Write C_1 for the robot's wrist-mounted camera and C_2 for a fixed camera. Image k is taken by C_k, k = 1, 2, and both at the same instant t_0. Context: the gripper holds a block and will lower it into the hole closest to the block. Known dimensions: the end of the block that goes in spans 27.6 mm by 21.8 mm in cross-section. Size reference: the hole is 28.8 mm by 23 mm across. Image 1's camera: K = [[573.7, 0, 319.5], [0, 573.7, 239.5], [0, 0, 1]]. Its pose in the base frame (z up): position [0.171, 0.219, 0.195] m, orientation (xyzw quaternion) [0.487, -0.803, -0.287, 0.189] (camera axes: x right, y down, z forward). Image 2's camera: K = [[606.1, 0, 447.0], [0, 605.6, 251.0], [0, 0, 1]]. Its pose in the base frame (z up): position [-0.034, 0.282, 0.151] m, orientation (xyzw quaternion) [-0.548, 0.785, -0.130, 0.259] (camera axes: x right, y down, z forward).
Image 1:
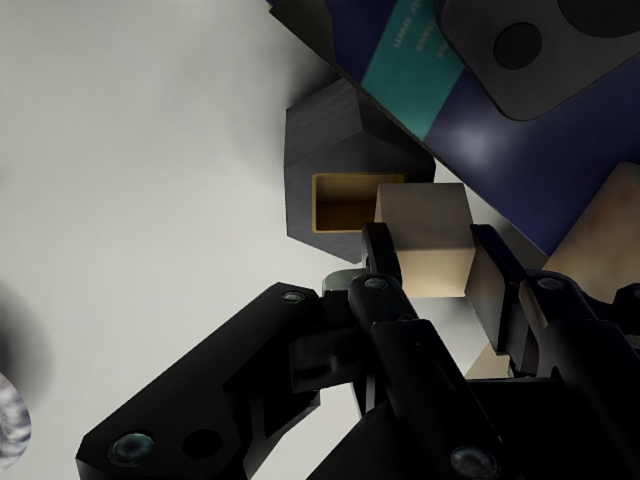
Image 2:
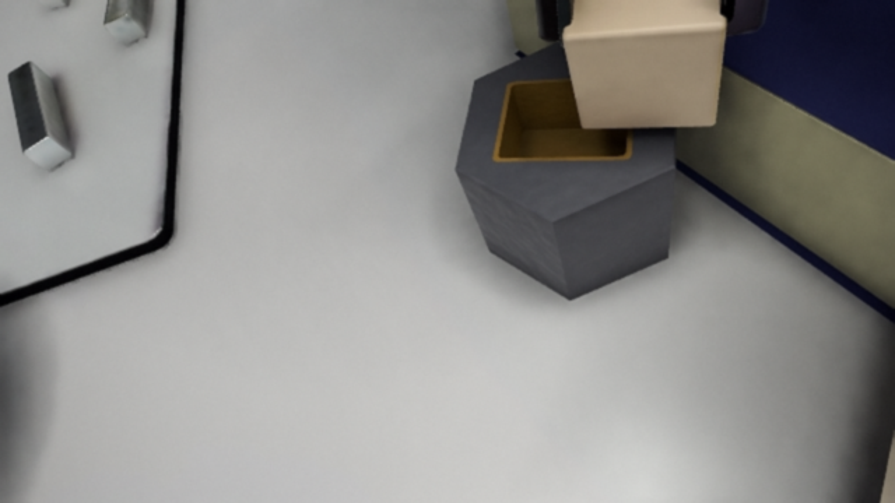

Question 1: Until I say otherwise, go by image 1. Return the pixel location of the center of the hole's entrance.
(358, 203)

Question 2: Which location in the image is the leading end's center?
(416, 207)

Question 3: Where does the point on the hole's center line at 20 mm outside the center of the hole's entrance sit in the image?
(363, 242)

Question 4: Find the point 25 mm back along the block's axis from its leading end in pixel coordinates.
(428, 264)

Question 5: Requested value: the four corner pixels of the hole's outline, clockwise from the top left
(315, 175), (404, 174), (398, 229), (315, 230)

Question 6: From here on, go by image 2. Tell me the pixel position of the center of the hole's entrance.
(564, 117)

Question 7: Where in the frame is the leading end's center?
(648, 87)

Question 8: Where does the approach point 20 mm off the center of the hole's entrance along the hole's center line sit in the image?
(554, 52)

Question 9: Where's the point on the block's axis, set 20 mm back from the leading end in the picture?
(649, 20)

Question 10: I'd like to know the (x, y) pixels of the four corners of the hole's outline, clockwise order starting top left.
(511, 84), (631, 77), (626, 156), (497, 158)

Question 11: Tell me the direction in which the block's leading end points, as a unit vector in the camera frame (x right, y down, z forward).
[0.28, 0.40, 0.87]

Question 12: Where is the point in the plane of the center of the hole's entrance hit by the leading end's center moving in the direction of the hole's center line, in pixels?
(648, 106)

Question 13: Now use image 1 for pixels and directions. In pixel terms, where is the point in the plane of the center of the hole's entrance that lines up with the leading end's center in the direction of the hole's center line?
(413, 196)

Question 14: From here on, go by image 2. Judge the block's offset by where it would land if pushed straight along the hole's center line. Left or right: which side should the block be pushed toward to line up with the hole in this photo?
left

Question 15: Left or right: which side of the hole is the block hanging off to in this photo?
right

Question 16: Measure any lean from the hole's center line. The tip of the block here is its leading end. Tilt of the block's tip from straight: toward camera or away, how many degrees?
Away, 6°

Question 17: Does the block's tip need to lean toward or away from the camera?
It needs to lean toward the camera.
